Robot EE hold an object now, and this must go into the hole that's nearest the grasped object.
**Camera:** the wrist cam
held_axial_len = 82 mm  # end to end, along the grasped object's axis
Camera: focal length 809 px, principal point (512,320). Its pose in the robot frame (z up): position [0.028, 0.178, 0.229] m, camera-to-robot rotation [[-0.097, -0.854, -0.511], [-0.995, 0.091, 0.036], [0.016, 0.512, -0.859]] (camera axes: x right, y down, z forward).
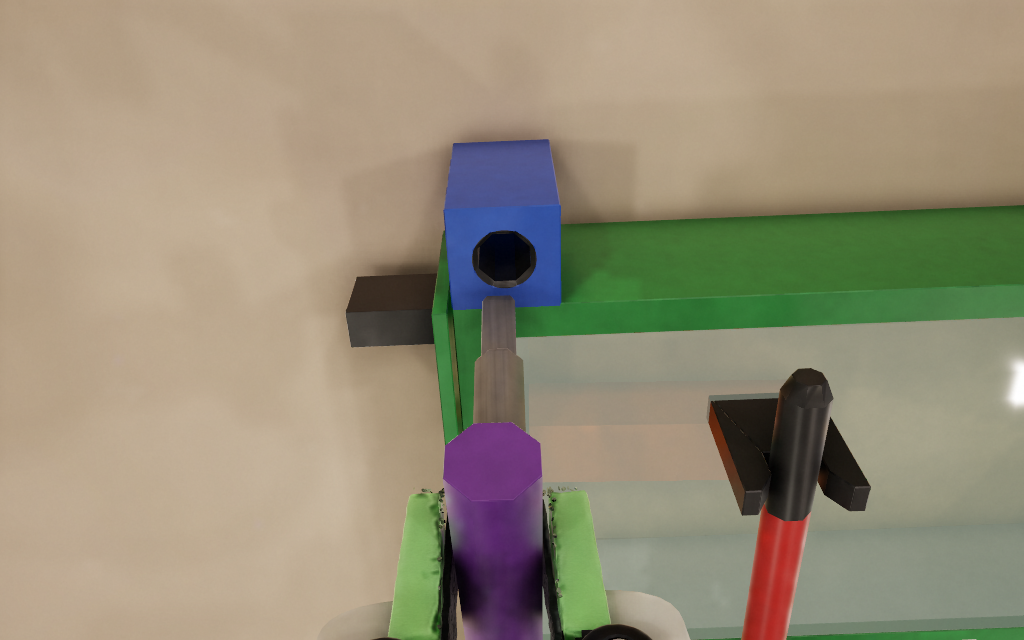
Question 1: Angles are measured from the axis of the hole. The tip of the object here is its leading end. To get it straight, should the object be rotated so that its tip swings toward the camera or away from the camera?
Away from the camera
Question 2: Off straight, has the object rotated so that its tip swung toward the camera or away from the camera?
Toward the camera
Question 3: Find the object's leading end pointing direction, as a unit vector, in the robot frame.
[0.20, -0.02, -0.98]
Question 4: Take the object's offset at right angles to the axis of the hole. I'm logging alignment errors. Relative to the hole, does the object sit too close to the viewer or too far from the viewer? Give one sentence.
It sits too far from the viewer.
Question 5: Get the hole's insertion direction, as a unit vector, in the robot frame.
[0.00, 0.00, -1.00]
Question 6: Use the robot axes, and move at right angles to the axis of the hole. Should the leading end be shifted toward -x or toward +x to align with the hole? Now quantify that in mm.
+x, 10 mm
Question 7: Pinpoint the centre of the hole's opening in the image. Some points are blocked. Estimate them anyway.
(504,259)
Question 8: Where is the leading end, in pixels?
(499,304)
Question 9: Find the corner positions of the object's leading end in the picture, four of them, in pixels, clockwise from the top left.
(484,294), (512,293), (513,314), (485,315)
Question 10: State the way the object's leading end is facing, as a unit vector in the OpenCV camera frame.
[-0.02, -0.68, 0.74]
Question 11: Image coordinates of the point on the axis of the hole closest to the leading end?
(504,268)
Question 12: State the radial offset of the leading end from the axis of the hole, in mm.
10 mm
